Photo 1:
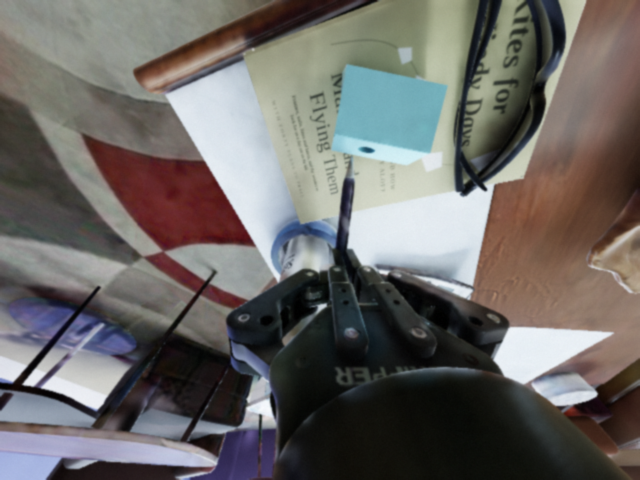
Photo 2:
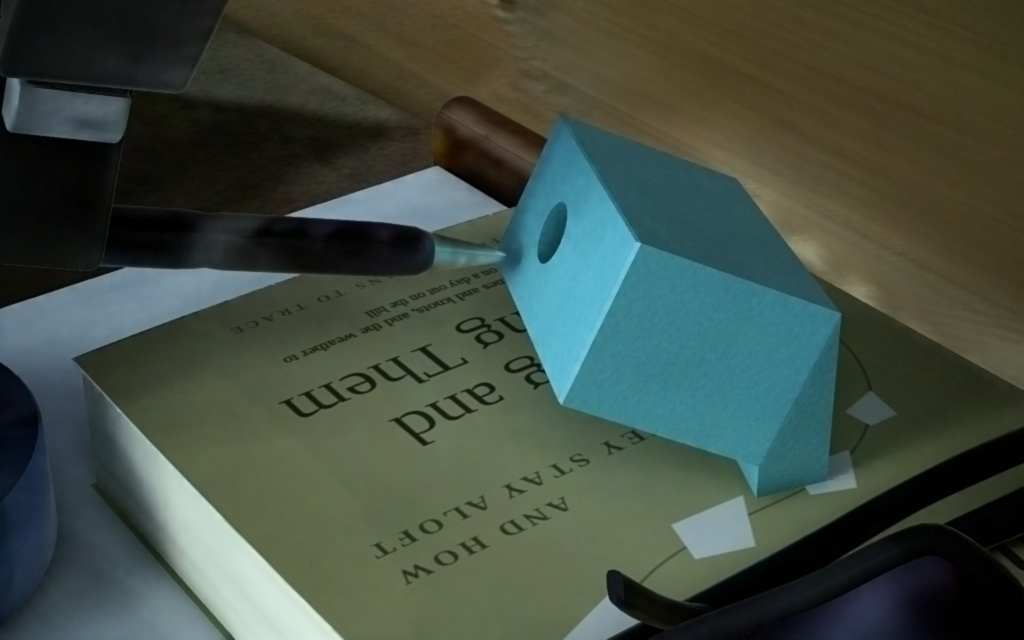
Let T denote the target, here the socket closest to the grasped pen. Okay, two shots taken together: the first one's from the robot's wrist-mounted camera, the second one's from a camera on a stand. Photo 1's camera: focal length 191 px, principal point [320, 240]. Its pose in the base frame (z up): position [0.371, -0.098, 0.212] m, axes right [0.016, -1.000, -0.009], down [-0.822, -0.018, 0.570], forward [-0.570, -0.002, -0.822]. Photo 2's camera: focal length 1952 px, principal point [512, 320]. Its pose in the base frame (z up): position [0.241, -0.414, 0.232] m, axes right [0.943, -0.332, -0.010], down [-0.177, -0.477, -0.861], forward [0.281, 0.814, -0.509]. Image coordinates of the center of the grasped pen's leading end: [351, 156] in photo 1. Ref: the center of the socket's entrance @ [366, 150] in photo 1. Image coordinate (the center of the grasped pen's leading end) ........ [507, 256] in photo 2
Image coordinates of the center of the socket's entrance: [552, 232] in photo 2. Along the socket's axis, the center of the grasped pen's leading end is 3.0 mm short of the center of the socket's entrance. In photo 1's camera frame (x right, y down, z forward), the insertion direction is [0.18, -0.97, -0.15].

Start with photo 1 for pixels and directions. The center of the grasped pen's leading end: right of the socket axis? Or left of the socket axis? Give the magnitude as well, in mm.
9.0 mm left

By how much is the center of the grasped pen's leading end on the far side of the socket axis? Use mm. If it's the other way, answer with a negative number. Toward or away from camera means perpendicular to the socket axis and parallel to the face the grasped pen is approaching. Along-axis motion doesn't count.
8.4

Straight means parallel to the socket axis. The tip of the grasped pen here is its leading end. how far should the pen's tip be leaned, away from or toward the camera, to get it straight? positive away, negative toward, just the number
+14.1°

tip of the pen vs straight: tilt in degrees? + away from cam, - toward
-14.1°

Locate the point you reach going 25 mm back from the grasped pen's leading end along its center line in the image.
[348, 191]

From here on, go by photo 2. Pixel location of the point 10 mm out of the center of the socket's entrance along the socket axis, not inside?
[501, 215]

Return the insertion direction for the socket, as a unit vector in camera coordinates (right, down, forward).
[0.90, 0.29, 0.33]

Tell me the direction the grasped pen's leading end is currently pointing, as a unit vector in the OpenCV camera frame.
[0.93, 0.04, 0.35]

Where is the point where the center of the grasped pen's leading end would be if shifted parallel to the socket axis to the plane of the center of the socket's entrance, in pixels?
[521, 261]

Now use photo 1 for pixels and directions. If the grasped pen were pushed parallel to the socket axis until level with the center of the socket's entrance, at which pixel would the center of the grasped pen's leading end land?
[352, 152]

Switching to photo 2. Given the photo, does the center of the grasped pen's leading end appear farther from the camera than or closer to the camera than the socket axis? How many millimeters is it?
10.4 mm farther

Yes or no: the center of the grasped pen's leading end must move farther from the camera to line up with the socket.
no

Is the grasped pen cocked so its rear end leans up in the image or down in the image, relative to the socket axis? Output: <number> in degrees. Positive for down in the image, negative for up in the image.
14.7

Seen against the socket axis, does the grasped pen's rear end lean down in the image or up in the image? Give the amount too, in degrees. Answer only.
14.7 degrees down
